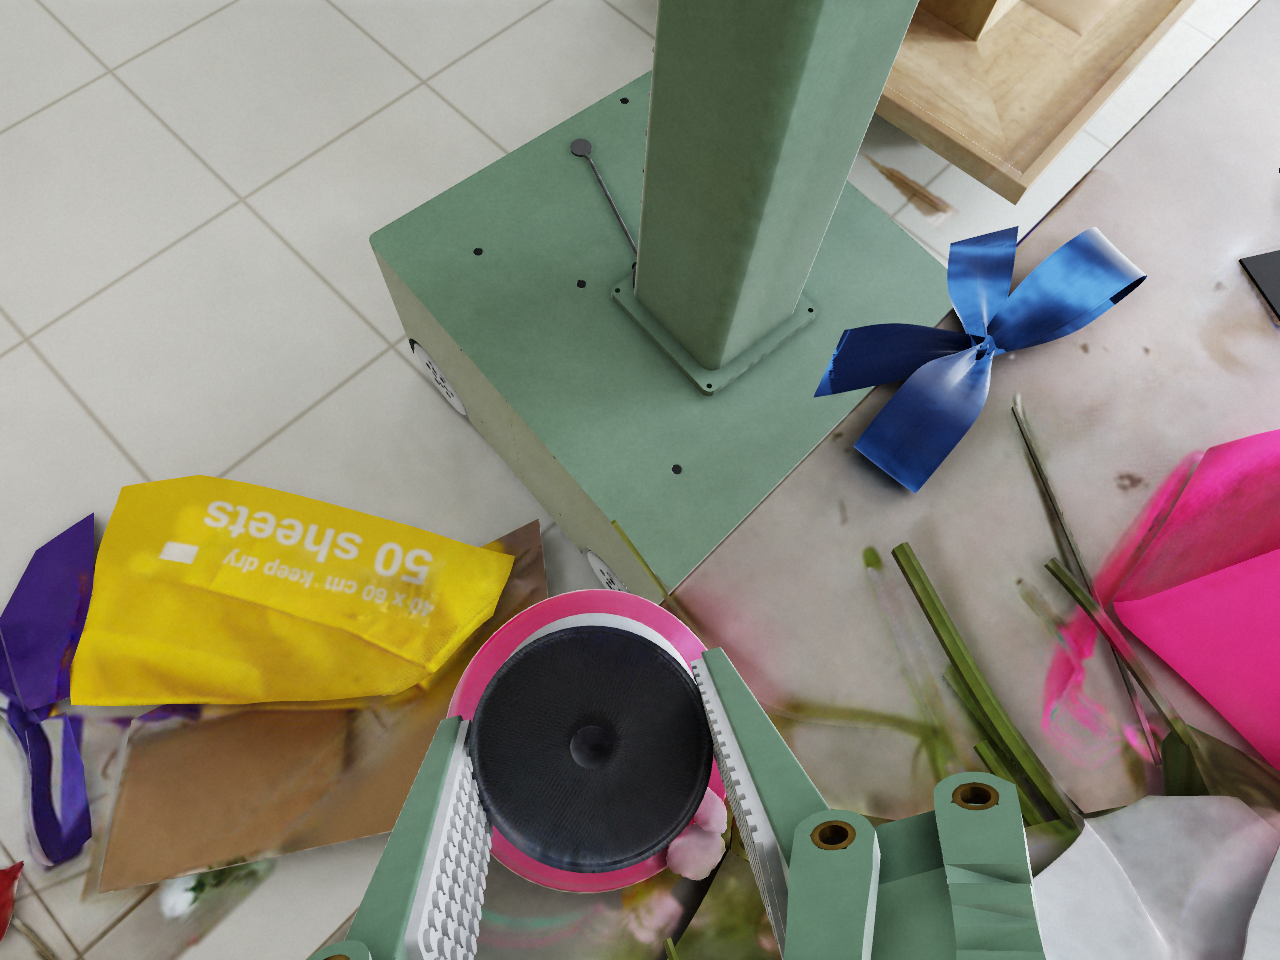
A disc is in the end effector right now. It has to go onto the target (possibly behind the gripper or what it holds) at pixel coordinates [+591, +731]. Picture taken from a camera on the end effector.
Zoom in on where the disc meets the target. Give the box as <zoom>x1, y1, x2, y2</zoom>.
<zoom>320, 350, 930, 960</zoom>
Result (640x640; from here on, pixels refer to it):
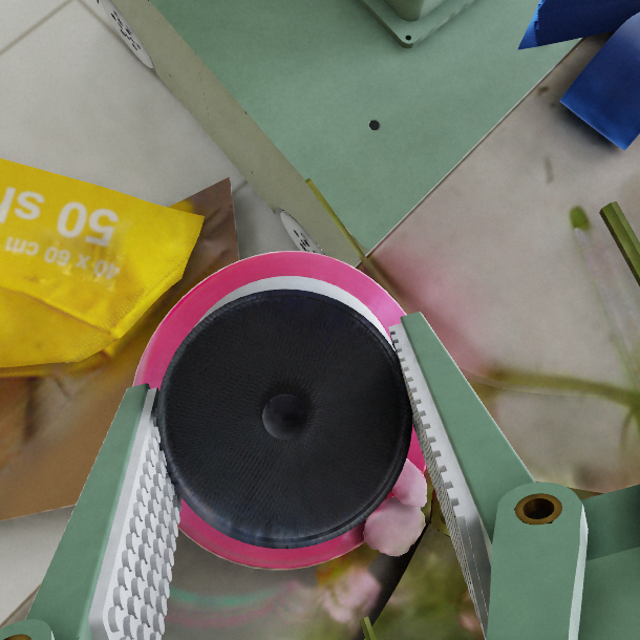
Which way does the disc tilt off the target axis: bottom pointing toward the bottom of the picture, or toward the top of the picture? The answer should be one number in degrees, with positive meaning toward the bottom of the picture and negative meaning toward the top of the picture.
-19
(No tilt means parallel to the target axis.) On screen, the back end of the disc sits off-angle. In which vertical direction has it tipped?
Down
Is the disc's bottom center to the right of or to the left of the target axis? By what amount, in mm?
1 mm right
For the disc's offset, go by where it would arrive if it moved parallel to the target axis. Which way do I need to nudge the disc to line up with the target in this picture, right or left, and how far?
Left, 1 mm
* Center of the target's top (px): (285, 400)
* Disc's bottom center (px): (288, 389)
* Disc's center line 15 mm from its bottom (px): (286, 407)
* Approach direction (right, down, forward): [-0.05, 0.37, 0.93]
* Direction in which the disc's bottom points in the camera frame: [-0.02, 0.05, 1.00]
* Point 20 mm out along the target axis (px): (284, 392)
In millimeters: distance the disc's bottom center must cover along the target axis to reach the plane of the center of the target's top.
Can't tell exactly when looking along the axis: about 12 to 36 mm. A side view would help.
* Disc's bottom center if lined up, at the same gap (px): (284, 388)
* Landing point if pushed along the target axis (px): (288, 401)
